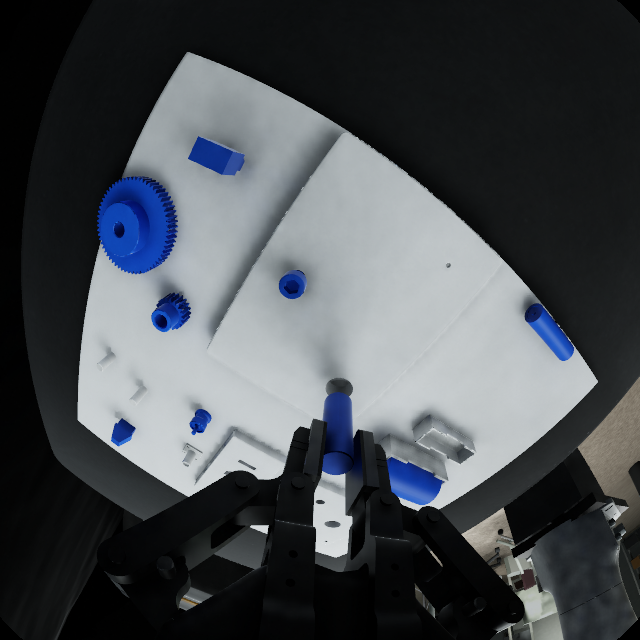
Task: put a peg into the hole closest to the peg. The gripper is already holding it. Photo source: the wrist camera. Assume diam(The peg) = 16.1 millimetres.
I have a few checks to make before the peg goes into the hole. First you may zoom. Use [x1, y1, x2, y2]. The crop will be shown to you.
[280, 360, 440, 520]
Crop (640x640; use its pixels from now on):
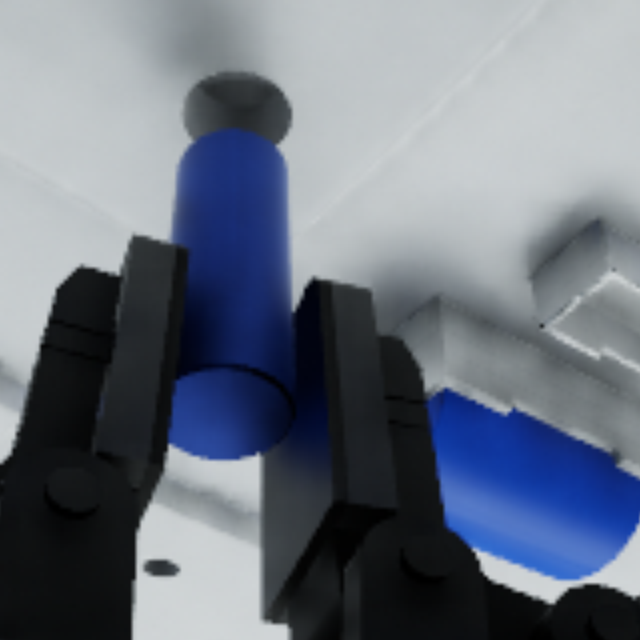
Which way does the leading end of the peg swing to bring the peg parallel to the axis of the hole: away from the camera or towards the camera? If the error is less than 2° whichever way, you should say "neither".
towards
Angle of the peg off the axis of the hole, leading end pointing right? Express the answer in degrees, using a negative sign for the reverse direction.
-2
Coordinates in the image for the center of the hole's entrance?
[236, 116]
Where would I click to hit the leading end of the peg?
[232, 174]
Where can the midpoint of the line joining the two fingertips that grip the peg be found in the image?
[226, 355]
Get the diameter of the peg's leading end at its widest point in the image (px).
111 px
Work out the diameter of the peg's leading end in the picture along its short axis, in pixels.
91 px
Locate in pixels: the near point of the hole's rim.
[239, 71]
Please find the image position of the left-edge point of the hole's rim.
[181, 111]
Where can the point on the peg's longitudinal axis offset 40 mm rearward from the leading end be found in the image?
[225, 362]
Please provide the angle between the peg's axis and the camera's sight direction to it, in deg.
34°
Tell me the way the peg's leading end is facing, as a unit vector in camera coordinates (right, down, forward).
[0.07, -0.32, 0.95]
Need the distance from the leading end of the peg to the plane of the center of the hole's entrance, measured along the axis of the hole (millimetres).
13.5 mm
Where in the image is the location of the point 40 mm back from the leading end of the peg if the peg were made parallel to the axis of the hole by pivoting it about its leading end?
[213, 386]
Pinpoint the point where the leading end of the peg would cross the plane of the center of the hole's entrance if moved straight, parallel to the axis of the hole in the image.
[237, 117]
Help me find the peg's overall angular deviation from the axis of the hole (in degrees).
7°
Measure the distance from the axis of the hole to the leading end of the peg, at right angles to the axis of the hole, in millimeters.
0.3 mm
